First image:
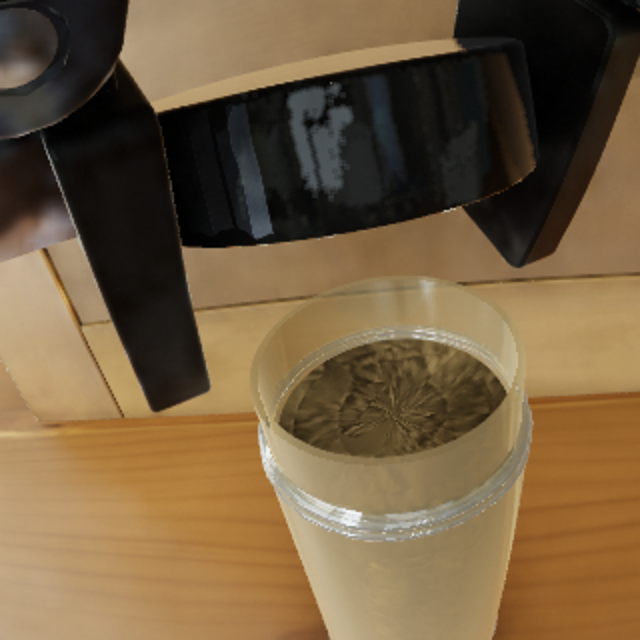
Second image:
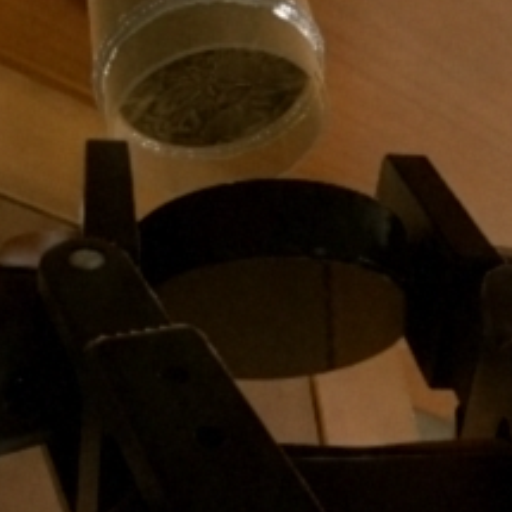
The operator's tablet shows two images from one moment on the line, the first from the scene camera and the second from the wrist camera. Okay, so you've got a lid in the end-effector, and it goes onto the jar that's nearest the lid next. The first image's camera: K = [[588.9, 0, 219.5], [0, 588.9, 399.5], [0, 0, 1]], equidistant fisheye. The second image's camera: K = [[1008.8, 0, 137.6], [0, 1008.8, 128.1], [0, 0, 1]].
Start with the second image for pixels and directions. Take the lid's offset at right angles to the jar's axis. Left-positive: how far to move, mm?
2.9 mm
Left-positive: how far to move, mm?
2.9 mm
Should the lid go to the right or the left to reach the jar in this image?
The left
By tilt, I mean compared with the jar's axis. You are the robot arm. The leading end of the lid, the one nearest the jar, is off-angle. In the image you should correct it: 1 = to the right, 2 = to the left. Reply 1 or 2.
2
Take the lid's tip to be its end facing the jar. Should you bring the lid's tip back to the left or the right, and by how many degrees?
The left, 6.5°
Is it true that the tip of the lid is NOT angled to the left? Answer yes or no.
yes
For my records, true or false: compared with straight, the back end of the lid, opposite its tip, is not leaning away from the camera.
False
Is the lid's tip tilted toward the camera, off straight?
Yes.
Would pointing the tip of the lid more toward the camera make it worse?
Yes
